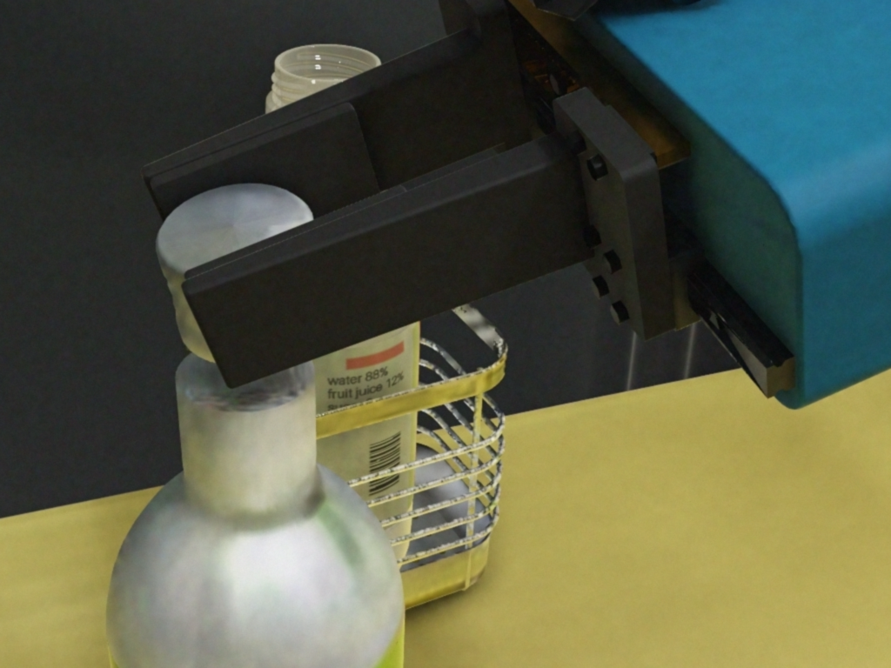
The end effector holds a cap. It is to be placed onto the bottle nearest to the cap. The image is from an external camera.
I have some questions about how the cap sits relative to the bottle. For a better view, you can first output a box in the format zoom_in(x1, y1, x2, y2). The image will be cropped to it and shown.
zoom_in(160, 150, 450, 440)
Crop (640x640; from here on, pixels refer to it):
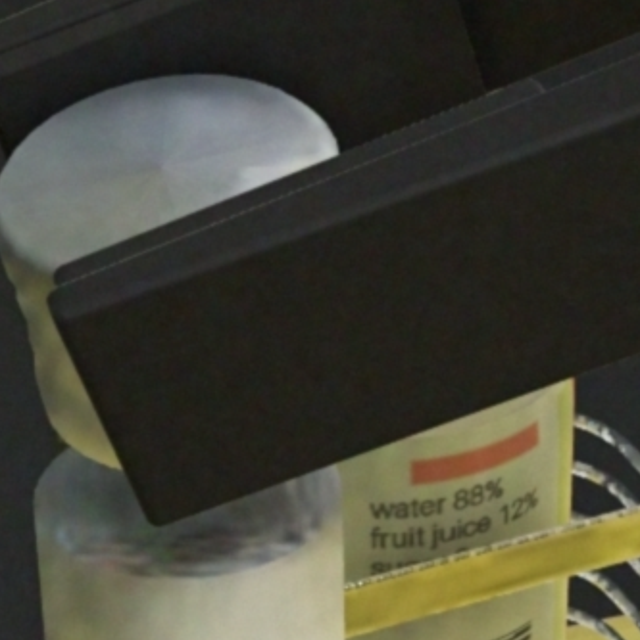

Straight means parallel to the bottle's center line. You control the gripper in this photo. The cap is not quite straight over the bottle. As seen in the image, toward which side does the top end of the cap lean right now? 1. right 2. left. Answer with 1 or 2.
2

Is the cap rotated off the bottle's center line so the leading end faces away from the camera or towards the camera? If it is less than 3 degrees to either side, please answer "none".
Away

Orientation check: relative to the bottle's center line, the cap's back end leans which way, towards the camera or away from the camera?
Towards

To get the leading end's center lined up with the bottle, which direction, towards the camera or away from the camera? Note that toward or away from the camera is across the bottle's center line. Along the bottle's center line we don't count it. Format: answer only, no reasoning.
Towards

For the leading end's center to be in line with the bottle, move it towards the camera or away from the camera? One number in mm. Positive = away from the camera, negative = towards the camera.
-2

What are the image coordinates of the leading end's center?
(210, 373)

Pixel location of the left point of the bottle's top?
(32, 501)

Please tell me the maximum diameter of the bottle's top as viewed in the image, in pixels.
307

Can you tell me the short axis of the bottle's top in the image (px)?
168

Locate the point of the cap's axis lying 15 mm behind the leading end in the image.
(178, 238)

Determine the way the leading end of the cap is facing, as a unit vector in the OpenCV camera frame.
[0.08, 0.75, 0.65]

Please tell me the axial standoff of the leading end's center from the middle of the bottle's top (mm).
11

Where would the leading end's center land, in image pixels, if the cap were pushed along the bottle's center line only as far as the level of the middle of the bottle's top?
(215, 477)
